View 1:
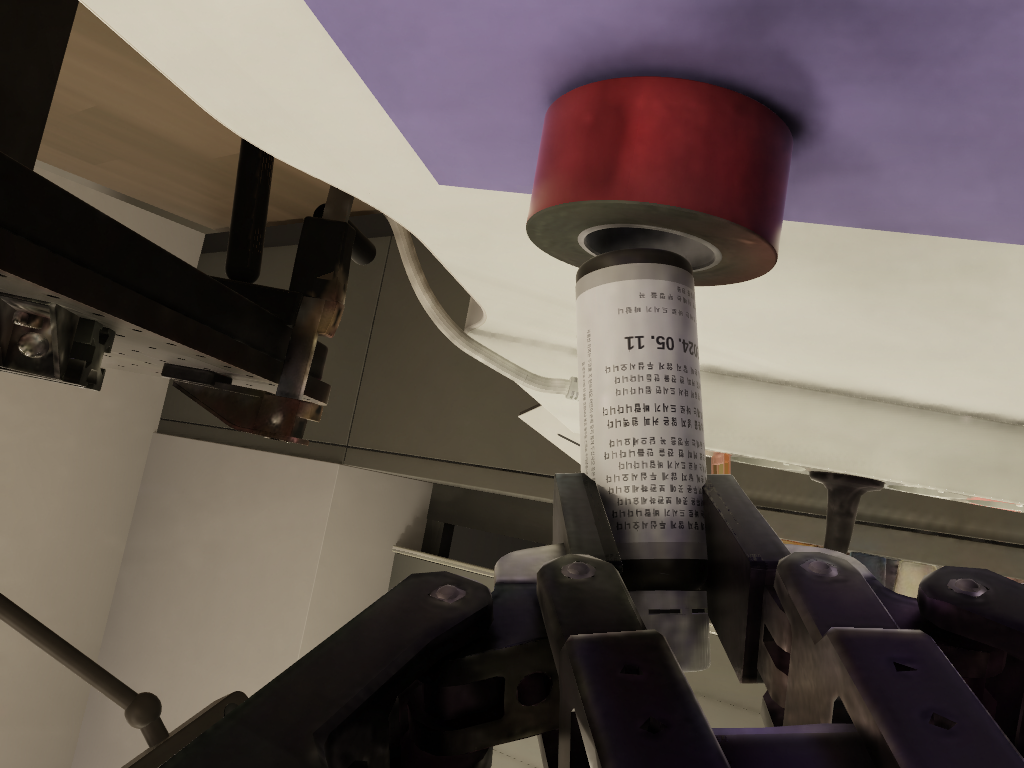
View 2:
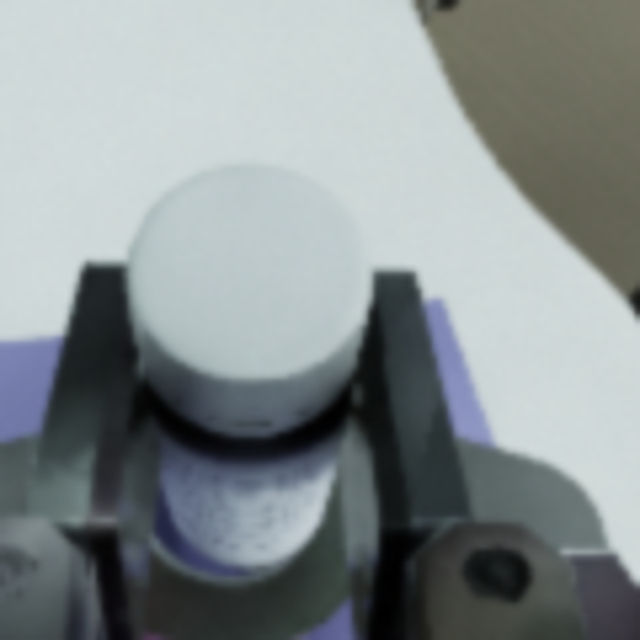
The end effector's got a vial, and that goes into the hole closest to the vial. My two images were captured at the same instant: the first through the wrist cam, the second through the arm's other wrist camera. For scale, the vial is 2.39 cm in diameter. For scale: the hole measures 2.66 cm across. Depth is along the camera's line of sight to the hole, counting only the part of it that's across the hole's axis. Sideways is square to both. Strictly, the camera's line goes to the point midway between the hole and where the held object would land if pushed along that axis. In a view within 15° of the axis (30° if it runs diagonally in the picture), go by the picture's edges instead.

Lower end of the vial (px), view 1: (633, 267)
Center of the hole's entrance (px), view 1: (648, 250)
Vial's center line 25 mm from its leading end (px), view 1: (638, 386)
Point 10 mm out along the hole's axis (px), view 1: (640, 296)
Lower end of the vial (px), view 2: (247, 496)
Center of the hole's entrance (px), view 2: (224, 494)
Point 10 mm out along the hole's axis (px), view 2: (235, 471)
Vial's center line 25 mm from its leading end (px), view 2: (247, 449)
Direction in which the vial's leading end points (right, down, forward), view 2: [-0.05, 0.45, 0.89]
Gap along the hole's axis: 4.8 mm
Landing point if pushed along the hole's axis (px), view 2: (241, 506)
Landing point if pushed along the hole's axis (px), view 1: (637, 245)

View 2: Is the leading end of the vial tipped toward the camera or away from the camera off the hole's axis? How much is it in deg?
11° away

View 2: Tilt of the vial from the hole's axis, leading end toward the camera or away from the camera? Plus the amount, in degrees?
11° away

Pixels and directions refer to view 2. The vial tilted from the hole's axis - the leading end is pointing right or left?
Right

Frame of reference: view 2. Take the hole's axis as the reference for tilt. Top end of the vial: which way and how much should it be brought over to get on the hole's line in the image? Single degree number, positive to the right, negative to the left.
7°

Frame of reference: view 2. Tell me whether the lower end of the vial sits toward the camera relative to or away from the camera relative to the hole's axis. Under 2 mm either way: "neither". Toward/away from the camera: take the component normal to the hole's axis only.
neither
